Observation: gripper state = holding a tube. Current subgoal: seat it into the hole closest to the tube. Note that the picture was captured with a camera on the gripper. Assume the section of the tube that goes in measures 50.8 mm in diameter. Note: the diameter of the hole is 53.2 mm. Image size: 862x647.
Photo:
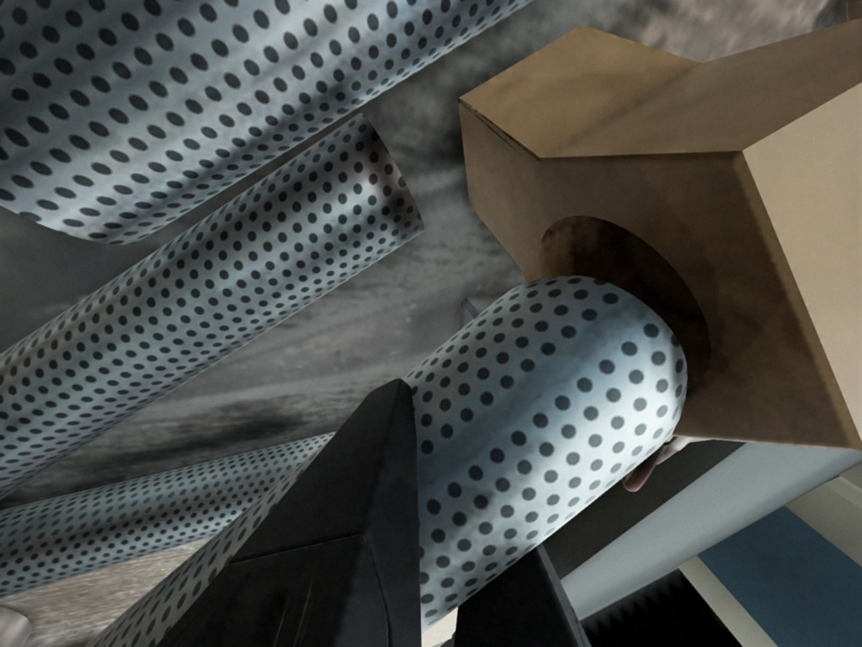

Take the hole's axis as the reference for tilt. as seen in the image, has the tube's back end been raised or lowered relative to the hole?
it's been lowered.
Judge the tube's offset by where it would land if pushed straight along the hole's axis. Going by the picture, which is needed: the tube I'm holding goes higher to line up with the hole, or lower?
higher
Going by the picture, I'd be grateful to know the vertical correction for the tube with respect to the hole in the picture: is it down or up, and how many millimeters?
Up, 6.6 mm
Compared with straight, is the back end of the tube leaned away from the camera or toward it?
Away from the camera
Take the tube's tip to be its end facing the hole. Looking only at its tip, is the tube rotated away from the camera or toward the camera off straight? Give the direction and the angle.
Toward the camera, 5°
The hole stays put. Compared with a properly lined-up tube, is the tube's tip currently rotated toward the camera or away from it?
The tip is rotated 5° toward the camera.
